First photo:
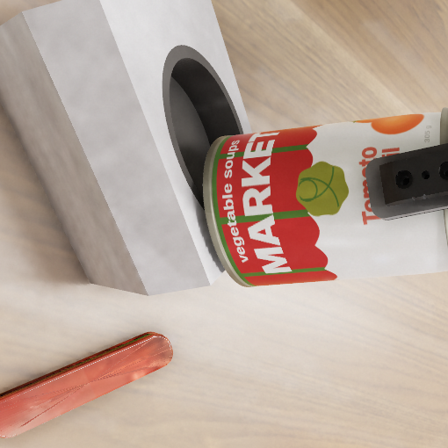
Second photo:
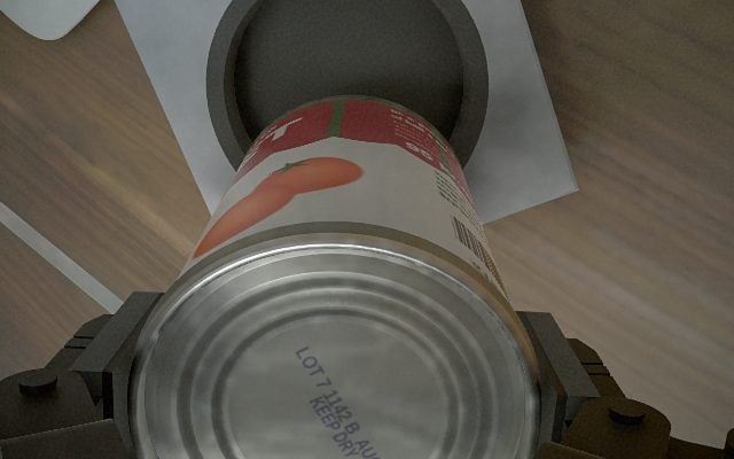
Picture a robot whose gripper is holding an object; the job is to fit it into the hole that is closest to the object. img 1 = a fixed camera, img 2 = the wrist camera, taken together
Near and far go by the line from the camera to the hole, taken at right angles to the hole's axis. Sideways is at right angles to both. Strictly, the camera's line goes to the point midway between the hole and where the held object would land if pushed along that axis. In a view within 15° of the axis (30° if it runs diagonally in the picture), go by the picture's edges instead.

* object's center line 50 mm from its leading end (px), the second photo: [345, 289]
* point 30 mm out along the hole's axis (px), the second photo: [343, 108]
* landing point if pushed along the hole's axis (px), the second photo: [351, 207]
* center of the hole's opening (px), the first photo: [213, 142]
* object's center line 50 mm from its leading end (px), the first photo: [344, 203]
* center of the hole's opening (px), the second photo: [347, 94]
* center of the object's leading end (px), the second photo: [351, 212]
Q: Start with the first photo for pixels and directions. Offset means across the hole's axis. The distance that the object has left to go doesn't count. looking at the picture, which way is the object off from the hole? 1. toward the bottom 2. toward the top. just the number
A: 1
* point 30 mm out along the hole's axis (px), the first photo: [275, 128]
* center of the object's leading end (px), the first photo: [238, 213]
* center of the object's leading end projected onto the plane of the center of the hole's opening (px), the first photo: [228, 215]
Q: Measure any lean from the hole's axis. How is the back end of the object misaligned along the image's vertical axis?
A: Tilted down
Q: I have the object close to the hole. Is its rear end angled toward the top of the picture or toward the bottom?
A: Bottom
